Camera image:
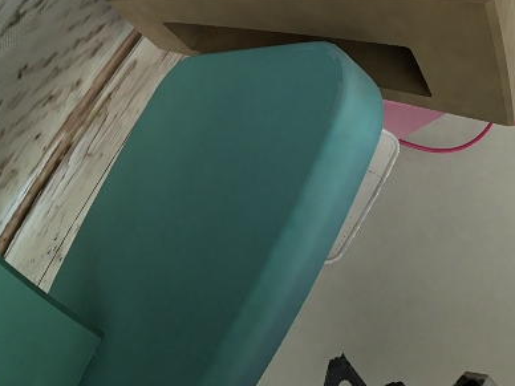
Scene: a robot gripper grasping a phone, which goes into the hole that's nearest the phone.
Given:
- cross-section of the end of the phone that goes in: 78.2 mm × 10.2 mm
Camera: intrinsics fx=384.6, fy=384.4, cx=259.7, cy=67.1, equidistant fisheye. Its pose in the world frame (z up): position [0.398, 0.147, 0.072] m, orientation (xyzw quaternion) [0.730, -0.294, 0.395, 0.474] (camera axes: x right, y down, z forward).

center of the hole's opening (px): (258, 48)
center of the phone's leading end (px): (251, 61)
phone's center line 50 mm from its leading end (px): (146, 258)
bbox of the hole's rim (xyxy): [159, 21, 433, 98]
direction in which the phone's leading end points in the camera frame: [0.44, -0.84, 0.32]
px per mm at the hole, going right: 4.3
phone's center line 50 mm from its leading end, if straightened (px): (130, 248)
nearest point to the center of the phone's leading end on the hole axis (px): (250, 61)
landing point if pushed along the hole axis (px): (260, 47)
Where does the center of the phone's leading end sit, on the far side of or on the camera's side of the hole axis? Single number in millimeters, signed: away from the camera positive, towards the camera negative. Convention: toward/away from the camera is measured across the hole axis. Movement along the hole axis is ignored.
-0.8
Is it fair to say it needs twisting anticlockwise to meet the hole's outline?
No
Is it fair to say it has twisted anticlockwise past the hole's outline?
Yes
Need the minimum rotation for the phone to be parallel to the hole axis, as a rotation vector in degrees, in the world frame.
[0, -5, 0]
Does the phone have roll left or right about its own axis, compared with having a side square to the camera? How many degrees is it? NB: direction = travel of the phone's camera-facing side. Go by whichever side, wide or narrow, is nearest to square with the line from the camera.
right, 27 deg
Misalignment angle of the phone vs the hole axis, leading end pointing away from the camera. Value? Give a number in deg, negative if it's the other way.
+1
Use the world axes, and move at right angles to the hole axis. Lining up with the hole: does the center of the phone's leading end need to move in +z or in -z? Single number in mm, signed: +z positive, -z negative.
-0.5
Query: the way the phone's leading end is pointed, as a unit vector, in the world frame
[1.00, 0.00, -0.08]
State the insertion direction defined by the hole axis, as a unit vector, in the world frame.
[1.00, 0.00, 0.00]
